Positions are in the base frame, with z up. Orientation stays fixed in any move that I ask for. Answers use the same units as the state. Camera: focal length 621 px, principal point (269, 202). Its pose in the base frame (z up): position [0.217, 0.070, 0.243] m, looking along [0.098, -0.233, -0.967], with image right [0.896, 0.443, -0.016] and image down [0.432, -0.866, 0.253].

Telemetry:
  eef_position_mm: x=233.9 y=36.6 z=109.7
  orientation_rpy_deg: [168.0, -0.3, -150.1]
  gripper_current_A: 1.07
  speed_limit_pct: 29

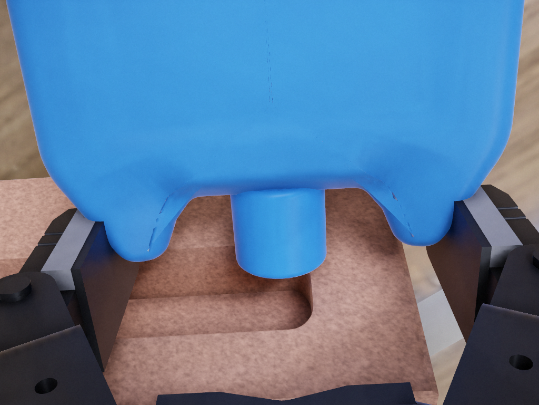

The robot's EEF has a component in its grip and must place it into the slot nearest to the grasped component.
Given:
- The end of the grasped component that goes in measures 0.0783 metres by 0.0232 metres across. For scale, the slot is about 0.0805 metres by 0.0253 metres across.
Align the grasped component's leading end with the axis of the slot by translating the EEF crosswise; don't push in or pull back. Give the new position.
x=204.4 y=19.7 z=109.2
